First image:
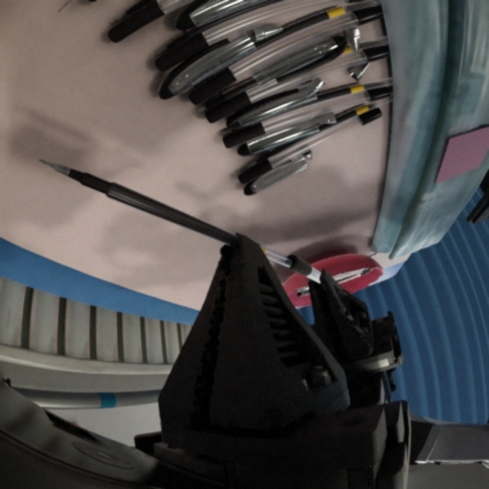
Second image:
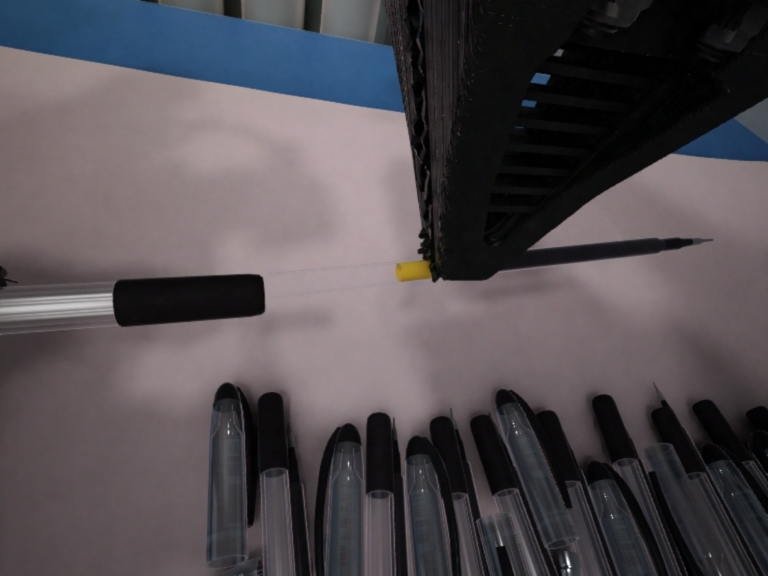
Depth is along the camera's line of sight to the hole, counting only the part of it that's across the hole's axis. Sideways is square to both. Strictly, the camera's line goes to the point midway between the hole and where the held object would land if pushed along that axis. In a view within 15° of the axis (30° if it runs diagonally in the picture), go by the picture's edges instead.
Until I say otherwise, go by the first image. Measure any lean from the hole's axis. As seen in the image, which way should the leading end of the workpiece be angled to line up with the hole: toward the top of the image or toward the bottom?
bottom
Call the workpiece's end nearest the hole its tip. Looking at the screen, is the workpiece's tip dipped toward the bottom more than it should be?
No
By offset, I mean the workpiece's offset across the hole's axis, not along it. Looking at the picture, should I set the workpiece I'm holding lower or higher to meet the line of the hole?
higher
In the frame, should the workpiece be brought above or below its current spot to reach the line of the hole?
Above
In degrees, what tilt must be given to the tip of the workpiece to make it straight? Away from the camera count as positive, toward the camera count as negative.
-3°
